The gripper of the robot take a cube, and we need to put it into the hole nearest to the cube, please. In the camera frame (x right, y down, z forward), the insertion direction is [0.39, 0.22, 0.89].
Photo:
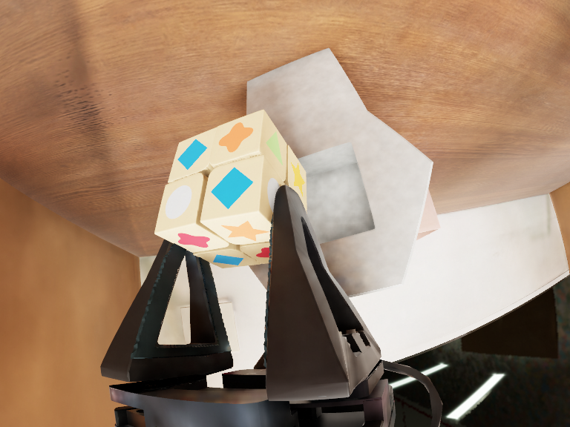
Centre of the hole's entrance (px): x=318, y=195
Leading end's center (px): x=264, y=220
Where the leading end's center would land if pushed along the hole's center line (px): x=274, y=224
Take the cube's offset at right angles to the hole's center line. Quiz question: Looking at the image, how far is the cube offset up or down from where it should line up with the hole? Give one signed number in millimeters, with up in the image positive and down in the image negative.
-14 mm
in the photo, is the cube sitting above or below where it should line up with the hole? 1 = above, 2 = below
2
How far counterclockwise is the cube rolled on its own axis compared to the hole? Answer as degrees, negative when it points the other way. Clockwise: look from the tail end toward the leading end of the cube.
-5
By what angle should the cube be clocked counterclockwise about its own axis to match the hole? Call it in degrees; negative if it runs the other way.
+5
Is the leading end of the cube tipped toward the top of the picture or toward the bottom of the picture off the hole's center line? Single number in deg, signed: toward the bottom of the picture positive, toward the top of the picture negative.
+13
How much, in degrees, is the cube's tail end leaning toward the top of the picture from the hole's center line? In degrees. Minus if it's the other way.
+13
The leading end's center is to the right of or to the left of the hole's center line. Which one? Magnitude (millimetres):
26 mm left
